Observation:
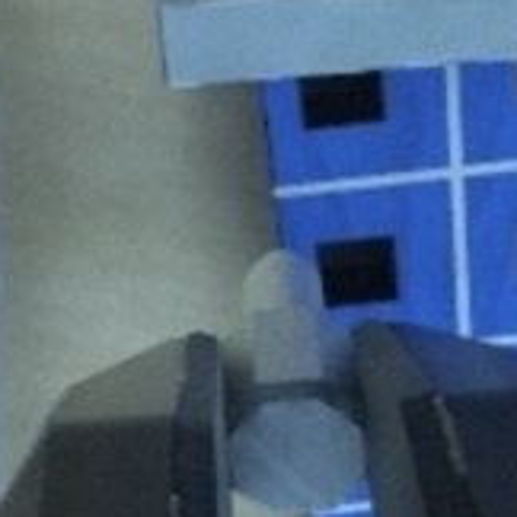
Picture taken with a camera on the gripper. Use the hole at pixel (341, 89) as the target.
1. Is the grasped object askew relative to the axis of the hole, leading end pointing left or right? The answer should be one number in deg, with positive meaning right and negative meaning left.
0
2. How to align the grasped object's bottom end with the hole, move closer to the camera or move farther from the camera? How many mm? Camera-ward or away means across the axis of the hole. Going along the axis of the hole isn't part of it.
3.5 mm closer
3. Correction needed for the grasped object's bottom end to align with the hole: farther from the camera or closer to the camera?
Closer
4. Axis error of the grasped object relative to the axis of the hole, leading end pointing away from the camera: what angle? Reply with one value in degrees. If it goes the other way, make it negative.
5
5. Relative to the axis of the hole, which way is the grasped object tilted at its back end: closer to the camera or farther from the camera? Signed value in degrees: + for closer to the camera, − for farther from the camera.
5
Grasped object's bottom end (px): x=281, y=270
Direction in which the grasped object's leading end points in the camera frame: [0.04, -0.41, 0.91]
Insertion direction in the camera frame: [0.01, -0.48, 0.88]
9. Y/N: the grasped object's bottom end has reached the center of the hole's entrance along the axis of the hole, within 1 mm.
No
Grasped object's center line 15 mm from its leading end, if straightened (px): x=292, y=375
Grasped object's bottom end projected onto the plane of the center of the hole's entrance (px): x=266, y=132
